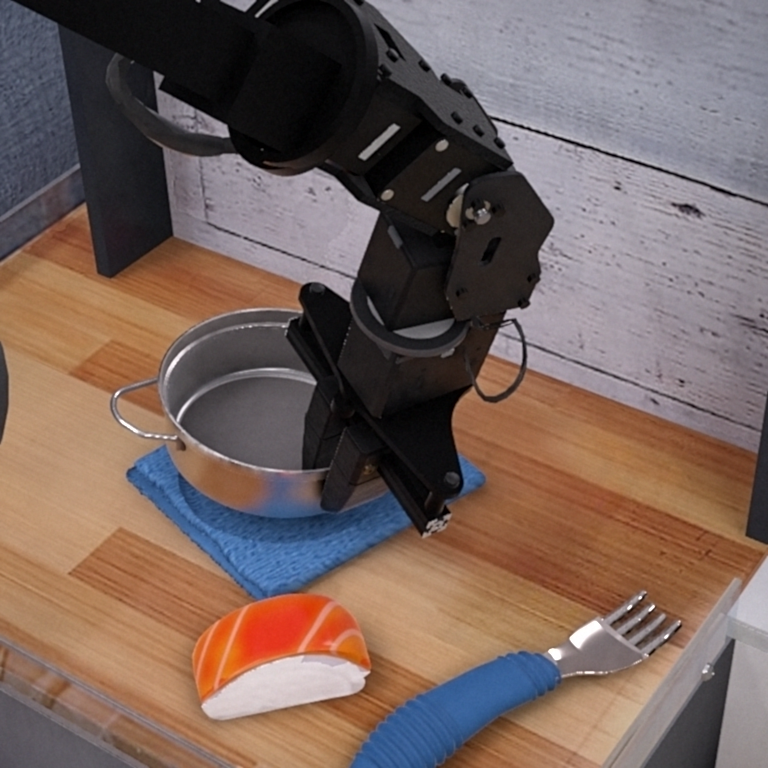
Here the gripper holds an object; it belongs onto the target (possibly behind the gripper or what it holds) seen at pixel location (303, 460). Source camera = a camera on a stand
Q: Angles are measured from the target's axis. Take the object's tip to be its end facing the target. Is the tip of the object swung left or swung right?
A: It's swung left.
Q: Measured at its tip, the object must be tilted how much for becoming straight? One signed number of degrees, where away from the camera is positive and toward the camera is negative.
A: -4°
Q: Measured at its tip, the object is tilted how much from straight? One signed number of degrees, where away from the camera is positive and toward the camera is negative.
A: +4°
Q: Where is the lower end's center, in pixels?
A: [276, 442]
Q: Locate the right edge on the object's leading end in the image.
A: [382, 446]
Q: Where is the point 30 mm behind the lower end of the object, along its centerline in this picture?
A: [283, 388]
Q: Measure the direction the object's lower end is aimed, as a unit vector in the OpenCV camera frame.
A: [-0.14, 0.75, 0.65]
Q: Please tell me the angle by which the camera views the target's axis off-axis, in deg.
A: 50°
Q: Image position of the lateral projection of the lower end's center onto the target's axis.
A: [301, 441]
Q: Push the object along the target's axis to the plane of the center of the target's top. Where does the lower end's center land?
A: [277, 461]
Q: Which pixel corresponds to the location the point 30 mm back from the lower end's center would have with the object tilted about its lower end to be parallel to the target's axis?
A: [271, 385]
